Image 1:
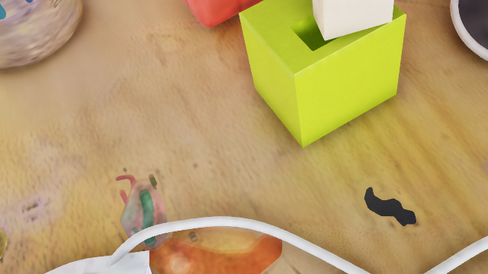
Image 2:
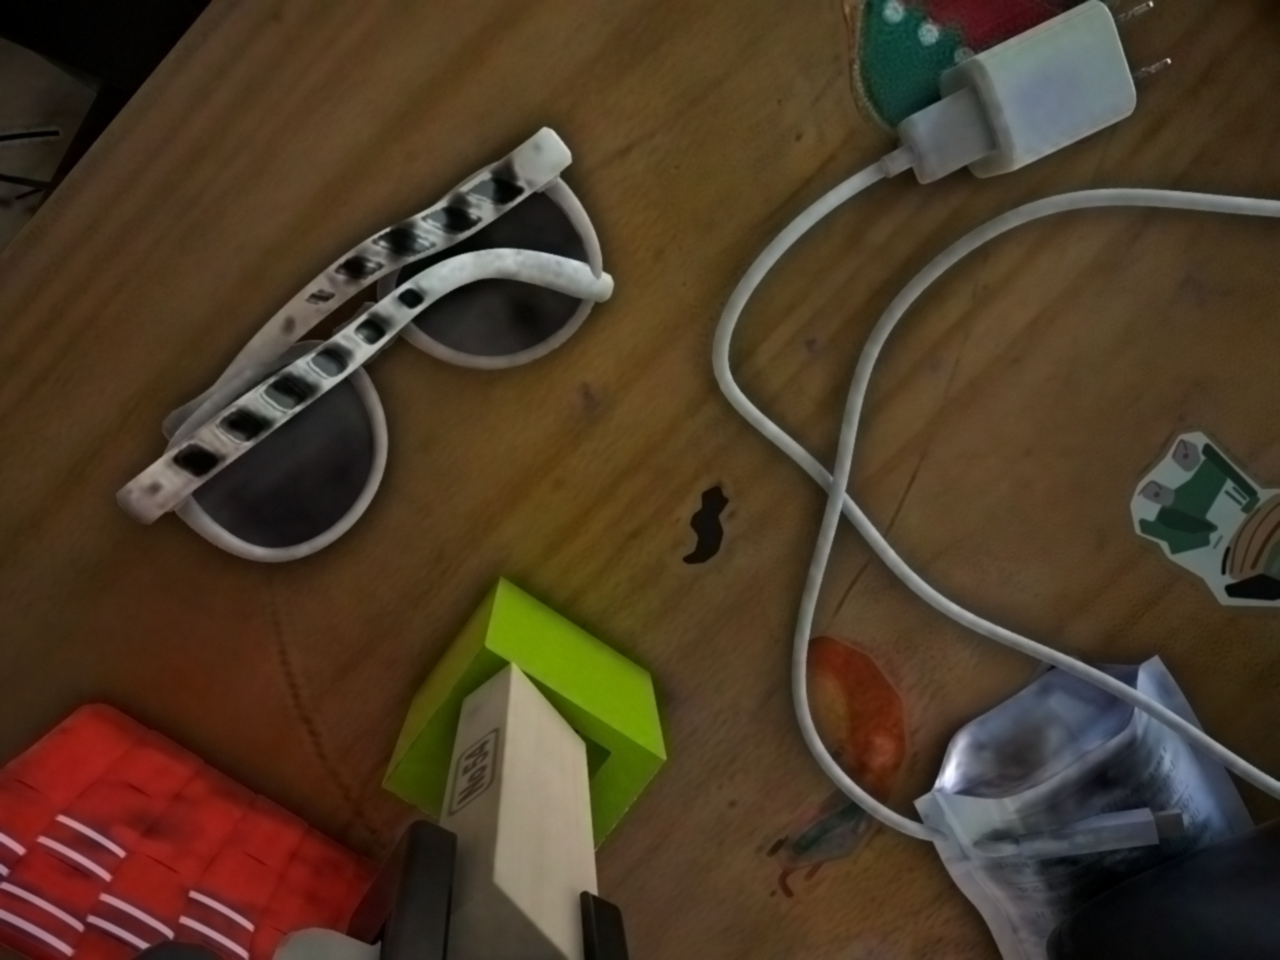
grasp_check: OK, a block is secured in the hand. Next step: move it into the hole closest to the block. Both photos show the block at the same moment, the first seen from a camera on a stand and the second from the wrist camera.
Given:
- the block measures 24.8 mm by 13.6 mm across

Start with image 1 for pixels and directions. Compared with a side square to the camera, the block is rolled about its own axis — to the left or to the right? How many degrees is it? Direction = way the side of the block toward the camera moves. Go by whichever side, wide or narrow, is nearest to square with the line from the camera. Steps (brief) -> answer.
Across its leading end, its midline runs from (318, 28) to (385, 9)
Square to the camera, that would run from (317, 20) to (387, 17)
So it's rolled about 20° to the right
Answer: Right, 20°

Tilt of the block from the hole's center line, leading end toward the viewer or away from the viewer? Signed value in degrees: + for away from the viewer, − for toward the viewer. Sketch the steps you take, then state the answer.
If it were straight, the block would be seen about 46° from end-on
It's seen about 45° from end-on
Its back end leans 46 - 45 = 1° toward the viewer, so its leading end points away from the viewer
Answer: 1

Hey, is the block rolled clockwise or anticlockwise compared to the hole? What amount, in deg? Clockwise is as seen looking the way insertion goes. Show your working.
Across its leading end, its midline runs from (318, 28) to (385, 9)
Matched to the hole, that would run from (323, 34) to (380, 3)
So it's rolled about 17° clockwise
Answer: Clockwise, 17°

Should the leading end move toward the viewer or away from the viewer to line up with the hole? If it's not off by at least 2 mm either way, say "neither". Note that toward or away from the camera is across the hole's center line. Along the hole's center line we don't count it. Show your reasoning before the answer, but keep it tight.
Image 1: leading end at (351, 18), hole at (331, 22)
Image 2: leading end at (524, 721), hole at (541, 748)
Let g be the gap along the axis, d the offset away from image 1's camera, and s the offset to the right in image 1
s ≈ 7.2 mm
In image 1 it looks 1.0 mm out along the axis: 0.72 g + 0.69 d - 0.02 s = 1.0
In image 2 it looks -3.9 mm across the axis (right is positive): -0.92 d - 0.4 s = -3.9
Solving: g = 0.5 mm, d = 1.1 mm
Answer: neither
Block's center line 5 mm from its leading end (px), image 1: (351, 8)
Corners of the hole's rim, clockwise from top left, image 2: (510, 688), (612, 752), (571, 805), (470, 743)
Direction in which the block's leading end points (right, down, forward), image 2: [-0.09, -0.21, 0.97]
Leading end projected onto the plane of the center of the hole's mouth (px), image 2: (525, 720)
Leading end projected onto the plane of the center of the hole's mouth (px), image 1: (351, 19)

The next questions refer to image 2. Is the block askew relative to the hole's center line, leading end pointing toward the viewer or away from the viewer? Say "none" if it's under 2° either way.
none

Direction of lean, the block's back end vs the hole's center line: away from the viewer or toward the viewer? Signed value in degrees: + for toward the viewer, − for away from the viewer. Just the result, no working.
0
